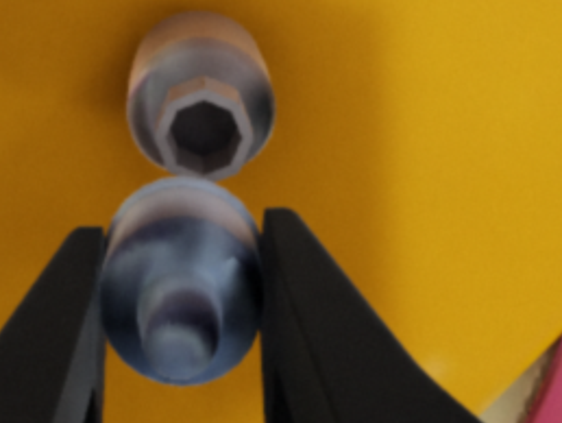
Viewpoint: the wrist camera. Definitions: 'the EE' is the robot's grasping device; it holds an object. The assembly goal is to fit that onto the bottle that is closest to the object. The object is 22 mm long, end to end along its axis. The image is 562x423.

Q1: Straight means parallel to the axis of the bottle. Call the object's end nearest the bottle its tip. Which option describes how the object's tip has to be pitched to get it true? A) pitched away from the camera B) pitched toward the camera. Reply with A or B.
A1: B

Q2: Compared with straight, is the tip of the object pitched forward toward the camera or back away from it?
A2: The tip is pitched back away from the camera.

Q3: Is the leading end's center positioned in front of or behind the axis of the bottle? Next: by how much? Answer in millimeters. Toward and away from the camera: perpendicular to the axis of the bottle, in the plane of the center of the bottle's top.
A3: Behind, 4 mm

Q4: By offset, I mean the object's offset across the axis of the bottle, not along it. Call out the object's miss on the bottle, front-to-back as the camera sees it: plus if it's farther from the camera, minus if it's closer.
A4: +4 mm

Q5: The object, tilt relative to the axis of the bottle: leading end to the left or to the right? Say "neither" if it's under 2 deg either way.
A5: neither
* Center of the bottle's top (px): [204, 137]
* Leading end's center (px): [184, 257]
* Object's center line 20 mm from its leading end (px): [182, 338]
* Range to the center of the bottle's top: 14.2 cm
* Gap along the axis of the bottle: 29 mm
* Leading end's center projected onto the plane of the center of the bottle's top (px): [185, 170]
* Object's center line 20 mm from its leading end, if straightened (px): [184, 349]
